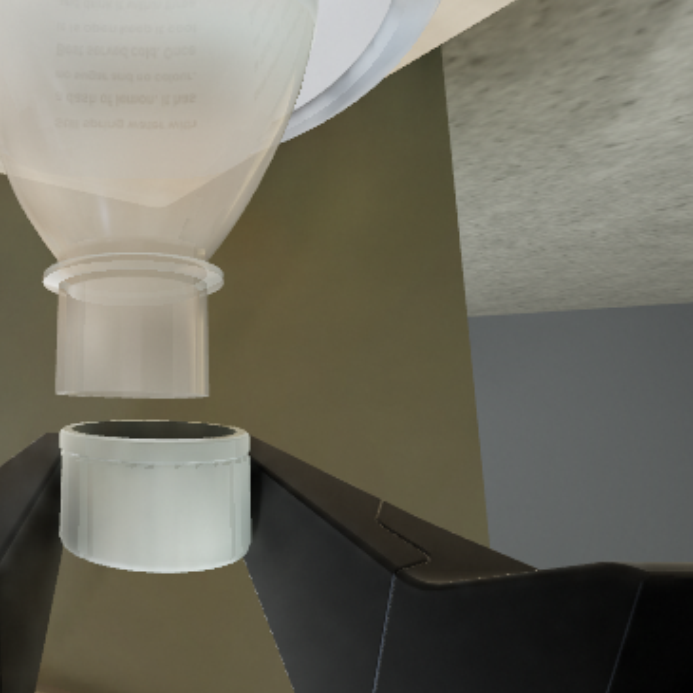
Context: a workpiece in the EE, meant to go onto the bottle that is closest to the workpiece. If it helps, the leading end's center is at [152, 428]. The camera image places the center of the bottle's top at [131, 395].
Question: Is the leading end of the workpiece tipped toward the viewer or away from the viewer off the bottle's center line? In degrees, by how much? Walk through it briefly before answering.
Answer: If it were straight, the workpiece would be seen about 91° from end-on
It's seen about 96° from end-on
Its tail end leans 96 - 91 = 5° away from the viewer, so its leading end points toward the viewer
So: Toward, 5 deg
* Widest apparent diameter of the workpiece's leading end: 189 px
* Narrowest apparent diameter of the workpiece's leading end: 21 px
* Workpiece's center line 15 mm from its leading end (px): [153, 516]
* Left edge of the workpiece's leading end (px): [60, 427]
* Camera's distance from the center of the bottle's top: 9.0 cm
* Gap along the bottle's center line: 5.3 mm
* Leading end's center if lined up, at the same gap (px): [131, 428]
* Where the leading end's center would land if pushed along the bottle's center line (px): [152, 397]
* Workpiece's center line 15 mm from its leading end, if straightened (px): [152, 518]
